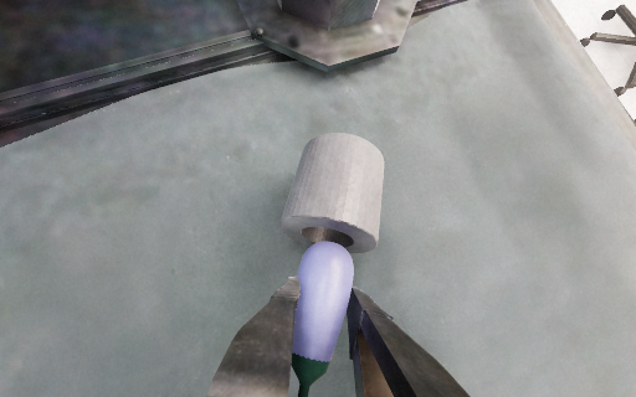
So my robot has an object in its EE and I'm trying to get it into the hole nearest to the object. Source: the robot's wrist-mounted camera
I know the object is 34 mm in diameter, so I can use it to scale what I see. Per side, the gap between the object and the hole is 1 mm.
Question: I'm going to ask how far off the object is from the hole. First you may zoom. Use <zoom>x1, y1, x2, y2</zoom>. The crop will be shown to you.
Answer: <zoom>200, 157, 440, 397</zoom>
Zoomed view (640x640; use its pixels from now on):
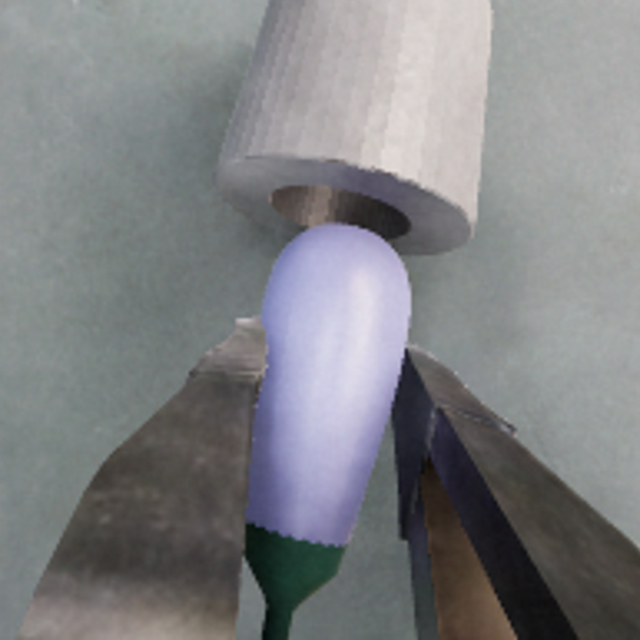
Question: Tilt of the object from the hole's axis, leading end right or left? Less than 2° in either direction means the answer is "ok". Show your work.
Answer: Leading end at [350, 229]
50 mm back along its center line: [308, 458]
If it were straight, that would be at [307, 457]
The difference has a component of 1.4 px right
At about 4.81 px/mm, that's 1.4 / 4.81 = 0.3 mm
Its tail end leans asin(0.3 / 50) = 0° that way
Answer: ok
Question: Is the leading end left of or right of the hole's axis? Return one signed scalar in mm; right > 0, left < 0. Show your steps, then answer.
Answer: Leading end at [350, 229], hole at [339, 214]
Gap along the axis ≈ 2.3 mm
Pushed straight in, it lands at [351, 220]
Its miss has a component of 13.6 px right
Scale that way ≈ 4.0 px/mm
Offset = 13.6 / 4.0 = 3.4 mm
Answer: 3.4
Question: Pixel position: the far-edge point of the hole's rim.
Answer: [335, 235]
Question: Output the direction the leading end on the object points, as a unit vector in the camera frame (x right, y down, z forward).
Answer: [0.20, -0.86, 0.47]
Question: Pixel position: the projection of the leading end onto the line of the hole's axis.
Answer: [337, 223]
